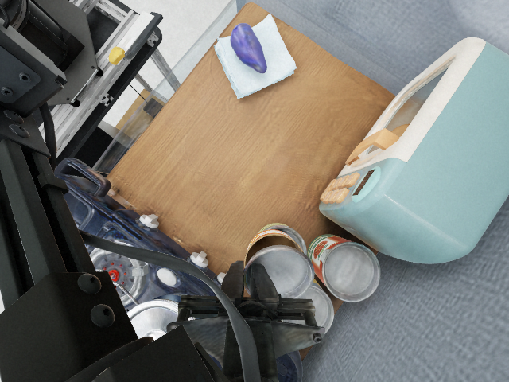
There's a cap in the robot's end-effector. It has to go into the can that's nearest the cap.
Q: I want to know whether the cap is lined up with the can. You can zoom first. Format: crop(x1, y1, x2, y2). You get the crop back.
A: crop(220, 230, 350, 360)
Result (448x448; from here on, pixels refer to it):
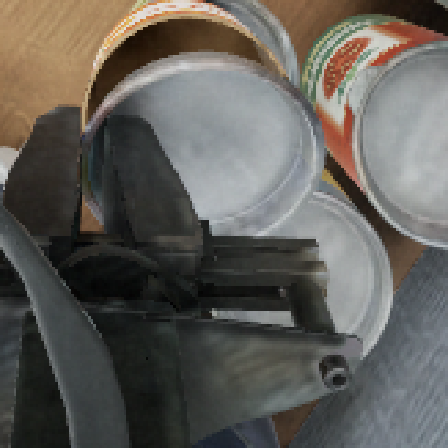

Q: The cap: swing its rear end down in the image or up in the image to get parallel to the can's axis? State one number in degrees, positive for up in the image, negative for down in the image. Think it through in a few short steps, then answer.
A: Leading end at (197, 141)
10 mm back along its center line: (203, 168)
If it were straight, that would be at (200, 151)
The difference has a component of 17.4 px down in the image
At about 3.89 px/mm, that's 17.4 / 3.89 = 4.5 mm
Its rear end leans asin(4.5 / 10) = 27° that way, so its leading end points up in the image
So: 27

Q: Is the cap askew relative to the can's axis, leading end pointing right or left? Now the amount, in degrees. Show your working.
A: Leading end at (197, 141)
10 mm back along its center line: (203, 168)
If it were straight, that would be at (200, 151)
The difference has a component of 3.0 px right
At about 3.79 px/mm, that's 3.0 / 3.79 = 0.8 mm
Its rear end leans asin(0.8 / 10) = 5° that way, so its leading end points left
So: left, 5°

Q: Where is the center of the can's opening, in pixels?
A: (189, 122)

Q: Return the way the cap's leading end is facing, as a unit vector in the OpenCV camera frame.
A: [-0.06, -0.38, 0.92]

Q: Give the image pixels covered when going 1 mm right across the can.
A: 3.3

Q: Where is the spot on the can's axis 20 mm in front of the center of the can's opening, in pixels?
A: (195, 141)

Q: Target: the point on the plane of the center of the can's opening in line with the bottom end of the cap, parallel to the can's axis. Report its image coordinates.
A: (192, 124)
